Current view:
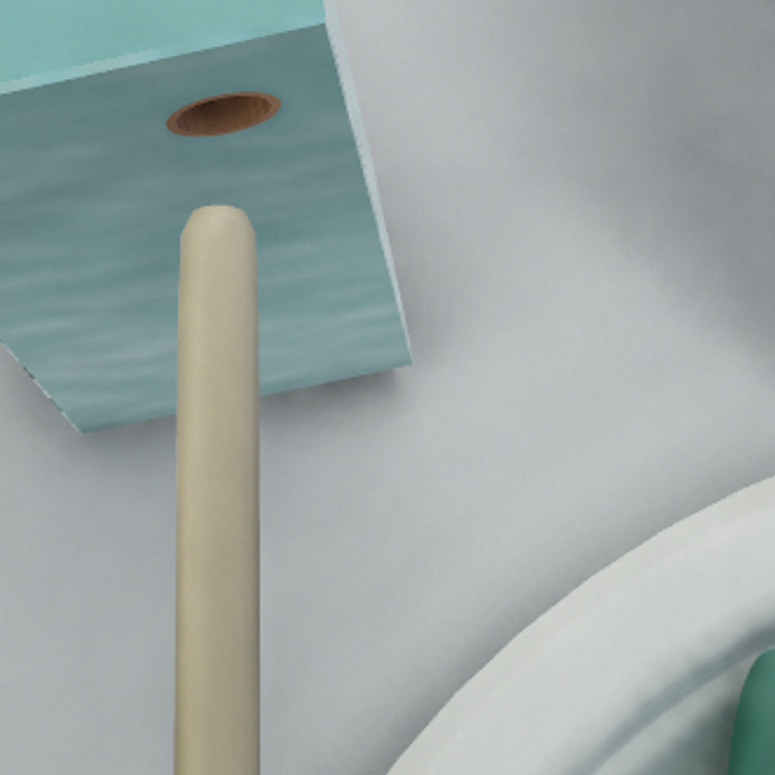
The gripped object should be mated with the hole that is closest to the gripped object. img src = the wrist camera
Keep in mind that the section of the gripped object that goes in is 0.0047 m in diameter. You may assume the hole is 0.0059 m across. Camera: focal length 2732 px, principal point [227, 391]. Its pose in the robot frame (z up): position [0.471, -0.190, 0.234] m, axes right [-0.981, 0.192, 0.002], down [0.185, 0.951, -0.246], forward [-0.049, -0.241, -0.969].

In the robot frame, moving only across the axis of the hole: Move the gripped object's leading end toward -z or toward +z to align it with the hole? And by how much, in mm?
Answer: 2.8 mm -z
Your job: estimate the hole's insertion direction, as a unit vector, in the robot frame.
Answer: [-0.01, -1.00, 0.00]
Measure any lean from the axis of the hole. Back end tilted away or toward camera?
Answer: toward
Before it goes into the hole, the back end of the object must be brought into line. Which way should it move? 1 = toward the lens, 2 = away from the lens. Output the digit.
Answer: 2
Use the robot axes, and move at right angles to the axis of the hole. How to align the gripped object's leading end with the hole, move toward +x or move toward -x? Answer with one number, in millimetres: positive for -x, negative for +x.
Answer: 1.6
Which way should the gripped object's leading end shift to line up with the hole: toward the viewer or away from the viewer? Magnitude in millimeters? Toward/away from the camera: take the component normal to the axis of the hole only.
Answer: 2.9 mm away
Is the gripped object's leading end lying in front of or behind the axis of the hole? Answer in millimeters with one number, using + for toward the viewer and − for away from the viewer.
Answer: 2.9
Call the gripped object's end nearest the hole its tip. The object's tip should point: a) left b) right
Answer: a
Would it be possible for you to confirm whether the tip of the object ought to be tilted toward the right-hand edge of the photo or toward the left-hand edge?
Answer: It ought to be tilted toward the left-hand edge.
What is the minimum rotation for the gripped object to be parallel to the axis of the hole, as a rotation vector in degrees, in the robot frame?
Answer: [-4, 0, 11]
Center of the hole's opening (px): [223, 114]
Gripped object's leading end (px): [218, 215]
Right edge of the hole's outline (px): [271, 105]
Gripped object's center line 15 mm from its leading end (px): [217, 455]
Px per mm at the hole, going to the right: 16.3
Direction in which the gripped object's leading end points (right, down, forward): [0.00, -0.95, 0.32]
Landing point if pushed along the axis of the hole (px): [196, 103]
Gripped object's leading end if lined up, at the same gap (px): [245, 225]
